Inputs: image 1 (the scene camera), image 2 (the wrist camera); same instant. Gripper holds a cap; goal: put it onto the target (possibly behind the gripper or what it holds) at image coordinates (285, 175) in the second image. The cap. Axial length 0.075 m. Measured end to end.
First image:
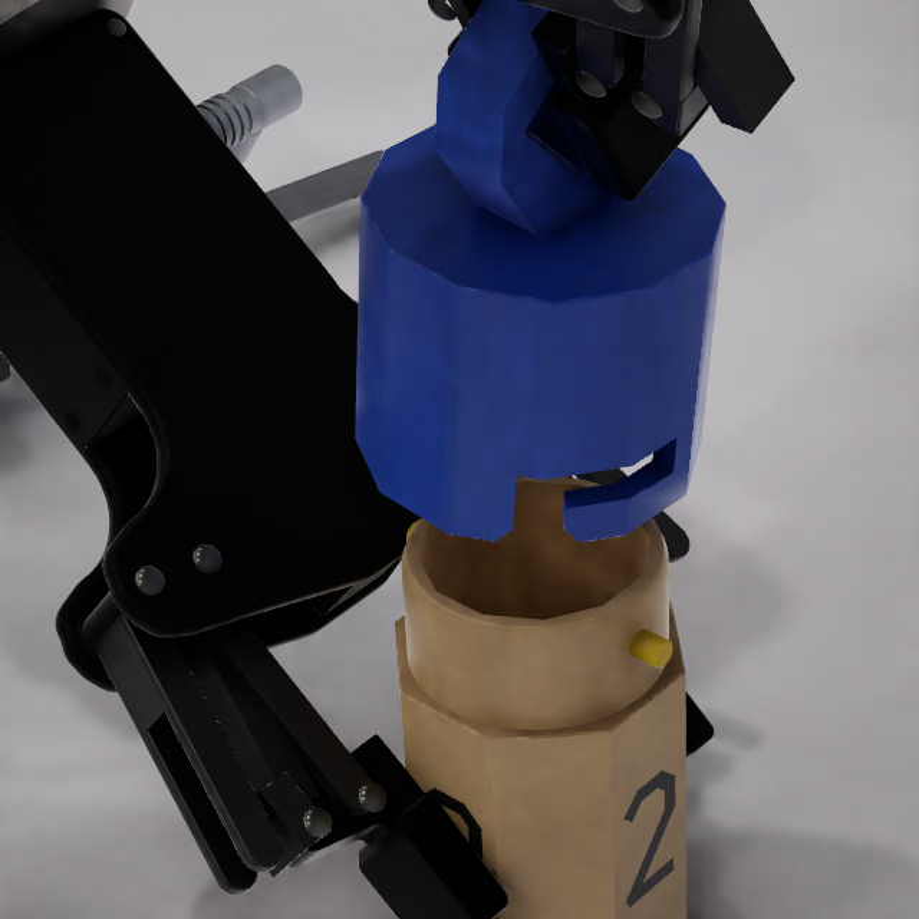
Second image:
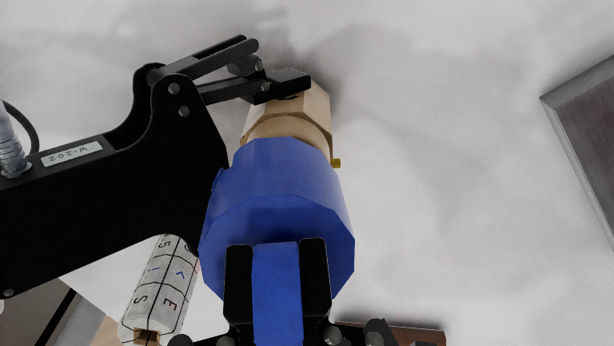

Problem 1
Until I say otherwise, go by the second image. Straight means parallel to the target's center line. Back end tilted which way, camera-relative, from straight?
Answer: Toward the camera.
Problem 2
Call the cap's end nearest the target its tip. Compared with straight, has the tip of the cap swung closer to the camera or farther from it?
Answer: farther
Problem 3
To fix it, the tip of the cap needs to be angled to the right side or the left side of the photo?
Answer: It needs to be angled to the right side.
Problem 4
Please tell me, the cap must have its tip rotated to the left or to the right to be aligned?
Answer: To the right.
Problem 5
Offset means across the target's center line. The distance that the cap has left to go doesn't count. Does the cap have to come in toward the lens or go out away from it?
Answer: out
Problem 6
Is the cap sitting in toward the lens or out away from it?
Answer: in
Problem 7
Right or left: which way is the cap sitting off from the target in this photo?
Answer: left
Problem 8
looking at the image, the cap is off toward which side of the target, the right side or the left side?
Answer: the left side
